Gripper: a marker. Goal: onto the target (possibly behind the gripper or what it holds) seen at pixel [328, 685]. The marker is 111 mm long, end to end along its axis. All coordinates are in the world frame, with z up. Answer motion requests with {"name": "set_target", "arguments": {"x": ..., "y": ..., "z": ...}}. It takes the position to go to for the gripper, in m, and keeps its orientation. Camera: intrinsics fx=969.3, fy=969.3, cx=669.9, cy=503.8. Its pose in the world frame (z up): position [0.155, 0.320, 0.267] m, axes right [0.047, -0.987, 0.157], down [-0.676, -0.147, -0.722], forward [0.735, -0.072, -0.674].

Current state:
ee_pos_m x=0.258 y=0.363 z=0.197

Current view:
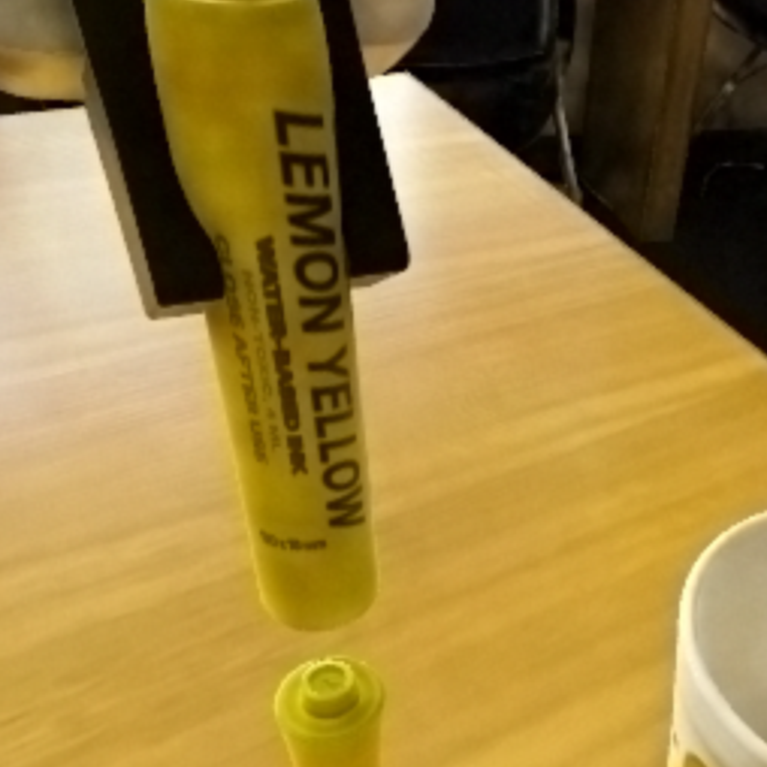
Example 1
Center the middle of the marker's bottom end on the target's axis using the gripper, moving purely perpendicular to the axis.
{"name": "set_target", "arguments": {"x": 0.255, "y": 0.363, "z": 0.197}}

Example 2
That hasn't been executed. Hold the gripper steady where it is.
{"name": "set_target", "arguments": {"x": 0.258, "y": 0.363, "z": 0.197}}
